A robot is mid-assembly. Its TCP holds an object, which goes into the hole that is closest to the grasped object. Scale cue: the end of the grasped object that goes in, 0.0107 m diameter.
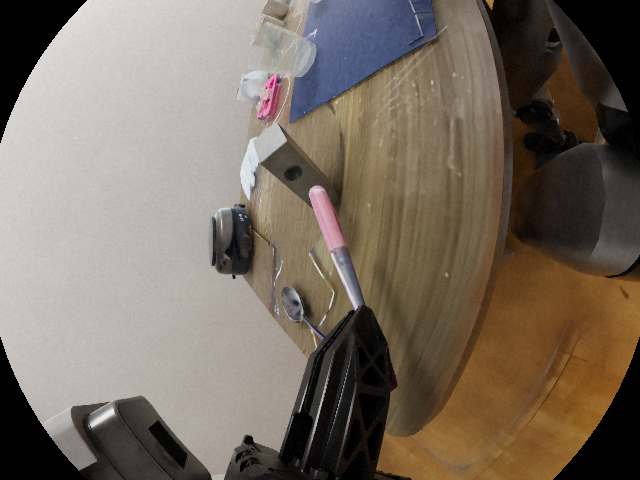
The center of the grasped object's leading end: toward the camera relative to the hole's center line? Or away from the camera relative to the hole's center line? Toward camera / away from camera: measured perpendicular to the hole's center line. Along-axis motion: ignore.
toward

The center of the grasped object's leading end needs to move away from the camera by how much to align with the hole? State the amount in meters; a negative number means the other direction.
+0.0083

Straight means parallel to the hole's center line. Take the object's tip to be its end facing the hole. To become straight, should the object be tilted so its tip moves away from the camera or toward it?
It should be tilted so its tip moves away from the camera.

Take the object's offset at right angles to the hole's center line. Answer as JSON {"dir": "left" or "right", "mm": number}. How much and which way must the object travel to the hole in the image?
{"dir": "left", "mm": 8.4}

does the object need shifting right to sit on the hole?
no
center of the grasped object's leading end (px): (315, 188)
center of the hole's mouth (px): (293, 173)
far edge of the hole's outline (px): (296, 179)
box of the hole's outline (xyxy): [284, 165, 302, 180]
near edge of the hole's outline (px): (289, 166)
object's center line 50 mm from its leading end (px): (342, 261)
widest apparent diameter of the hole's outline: 19 px
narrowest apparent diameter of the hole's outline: 15 px
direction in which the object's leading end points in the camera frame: [-0.29, -0.85, 0.43]
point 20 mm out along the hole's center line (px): (301, 189)
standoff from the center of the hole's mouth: 0.0333 m
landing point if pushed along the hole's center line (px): (299, 160)
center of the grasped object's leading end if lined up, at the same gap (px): (307, 202)
